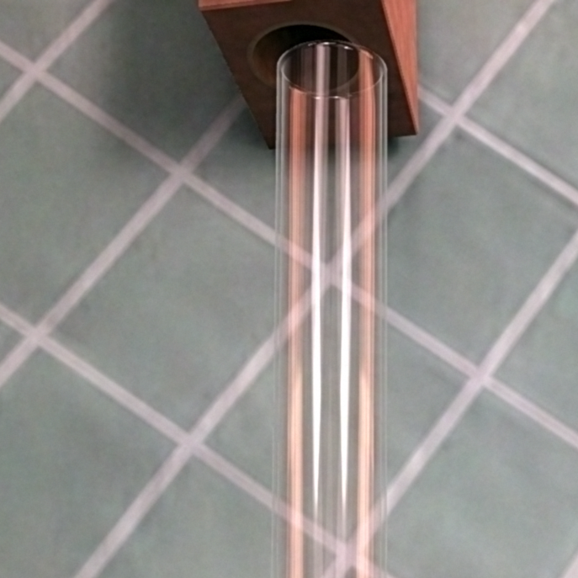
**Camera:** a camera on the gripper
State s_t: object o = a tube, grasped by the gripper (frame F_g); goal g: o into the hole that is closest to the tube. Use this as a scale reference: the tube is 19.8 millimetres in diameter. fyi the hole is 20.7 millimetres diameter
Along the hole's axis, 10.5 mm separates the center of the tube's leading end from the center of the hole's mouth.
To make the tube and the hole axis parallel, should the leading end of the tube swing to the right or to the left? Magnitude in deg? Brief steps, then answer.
Leading end at (332, 68)
50 mm back along its center line: (330, 337)
If it were straight, that would be at (332, 325)
The difference has a component of 1.8 px to the left
At about 5.77 px/mm, that's 1.8 / 5.77 = 0.3 mm
Its back end leans asin(0.3 / 50) = 0° that way
Final answer: 0°
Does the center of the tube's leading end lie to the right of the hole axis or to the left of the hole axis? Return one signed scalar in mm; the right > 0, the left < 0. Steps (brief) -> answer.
Leading end at (332, 68), hole at (306, 59)
Gap along the axis ≈ 10.5 mm
Pushed straight in, it lands at (332, 18)
Its miss has a component of 25.5 px to the right
Scale that way ≈ 5.33 px/mm
Offset = 25.5 / 5.33 = 4.8 mm
Final answer: 4.8
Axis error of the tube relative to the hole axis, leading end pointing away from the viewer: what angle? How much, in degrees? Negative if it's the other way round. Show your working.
If it were straight, the tube would be seen about 55° from end-on
It's seen about 61° from end-on
Its back end leans 61 - 55 = 6° away from the viewer, so its leading end points toward the viewer
Final answer: -6
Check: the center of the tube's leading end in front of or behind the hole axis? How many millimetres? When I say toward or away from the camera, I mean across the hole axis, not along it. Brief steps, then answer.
Leading end at (332, 68), hole at (306, 59)
Gap along the axis ≈ 10.5 mm
Pushed straight in, it lands at (332, 18)
Its miss has a component of 43.0 px toward the viewer
Scale that way ≈ 3.46 px/mm
Offset = 43.0 / 3.46 = 12.4 mm
Final answer: in front, 12.4 mm
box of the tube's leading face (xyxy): [277, 38, 386, 95]
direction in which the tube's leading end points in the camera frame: [0.00, -0.99, 0.11]
